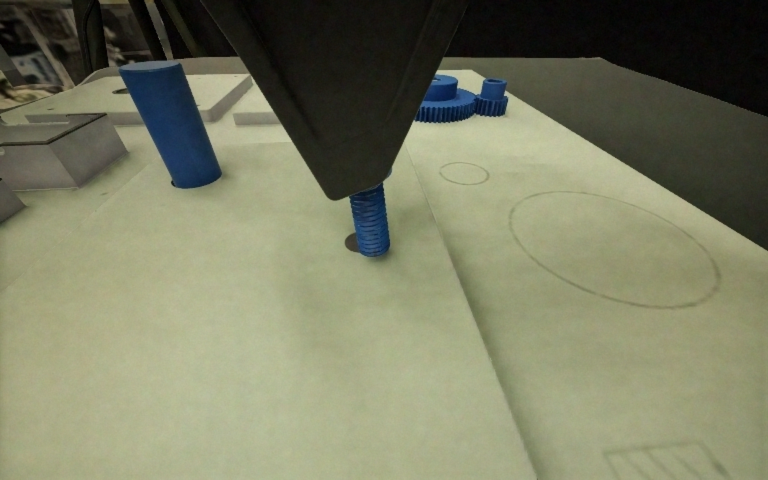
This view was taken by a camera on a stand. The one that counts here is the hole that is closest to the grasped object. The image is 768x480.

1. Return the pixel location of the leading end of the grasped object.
(374, 247)
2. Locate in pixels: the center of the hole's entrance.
(361, 241)
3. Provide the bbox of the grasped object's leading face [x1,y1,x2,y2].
[358, 238, 390, 257]
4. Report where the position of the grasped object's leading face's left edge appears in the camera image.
(358, 249)
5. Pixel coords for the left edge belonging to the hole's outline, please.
(344, 241)
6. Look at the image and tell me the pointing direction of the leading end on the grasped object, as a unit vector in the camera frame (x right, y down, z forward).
[0.11, 0.81, 0.57]
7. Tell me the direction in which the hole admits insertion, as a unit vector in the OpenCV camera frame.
[0.00, 0.77, 0.63]
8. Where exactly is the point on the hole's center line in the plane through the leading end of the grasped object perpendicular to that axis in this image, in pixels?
(361, 236)
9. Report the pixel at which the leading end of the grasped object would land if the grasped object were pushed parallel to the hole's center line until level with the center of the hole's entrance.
(374, 251)
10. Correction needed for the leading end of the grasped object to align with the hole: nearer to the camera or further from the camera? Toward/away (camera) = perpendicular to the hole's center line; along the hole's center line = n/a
Further
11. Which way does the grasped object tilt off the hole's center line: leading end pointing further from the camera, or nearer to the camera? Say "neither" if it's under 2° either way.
Nearer
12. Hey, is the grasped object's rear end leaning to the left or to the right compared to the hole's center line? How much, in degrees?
Left, 6°
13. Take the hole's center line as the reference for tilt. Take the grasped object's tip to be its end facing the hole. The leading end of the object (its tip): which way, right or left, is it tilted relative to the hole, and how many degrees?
Right, 6°
